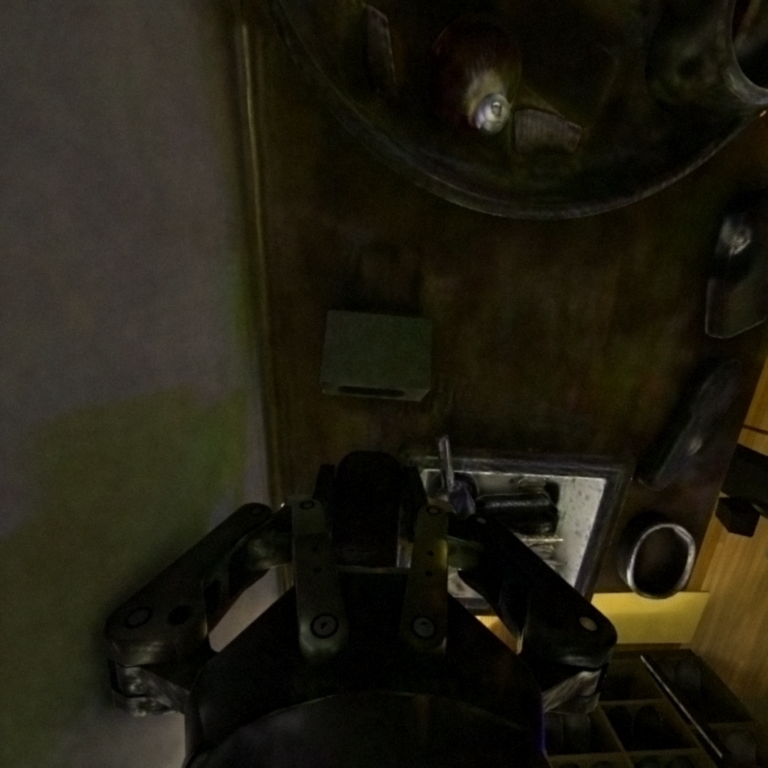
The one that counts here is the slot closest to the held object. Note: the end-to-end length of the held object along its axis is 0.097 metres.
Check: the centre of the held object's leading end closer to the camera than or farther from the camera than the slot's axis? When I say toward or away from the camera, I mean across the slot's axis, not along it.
Farther

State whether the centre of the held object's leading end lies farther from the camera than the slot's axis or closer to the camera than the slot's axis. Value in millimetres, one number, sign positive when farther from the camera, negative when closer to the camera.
6.6

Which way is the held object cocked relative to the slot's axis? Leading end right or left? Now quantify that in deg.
0°

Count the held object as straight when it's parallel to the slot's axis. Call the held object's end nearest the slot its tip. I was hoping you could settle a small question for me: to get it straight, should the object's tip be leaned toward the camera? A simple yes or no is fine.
No

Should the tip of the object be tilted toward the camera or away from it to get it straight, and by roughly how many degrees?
Away from the camera, 12°

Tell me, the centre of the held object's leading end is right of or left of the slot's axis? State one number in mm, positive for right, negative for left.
2.0

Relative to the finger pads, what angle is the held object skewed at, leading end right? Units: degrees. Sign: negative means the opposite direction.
1
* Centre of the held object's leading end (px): [371, 450]
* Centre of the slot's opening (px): [371, 391]
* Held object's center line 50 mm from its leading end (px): [364, 545]
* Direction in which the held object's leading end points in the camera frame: [0.07, -0.99, 0.09]
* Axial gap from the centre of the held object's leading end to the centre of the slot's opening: 31.2 mm
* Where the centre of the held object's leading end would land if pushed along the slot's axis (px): [374, 395]
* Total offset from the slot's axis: 6.9 mm
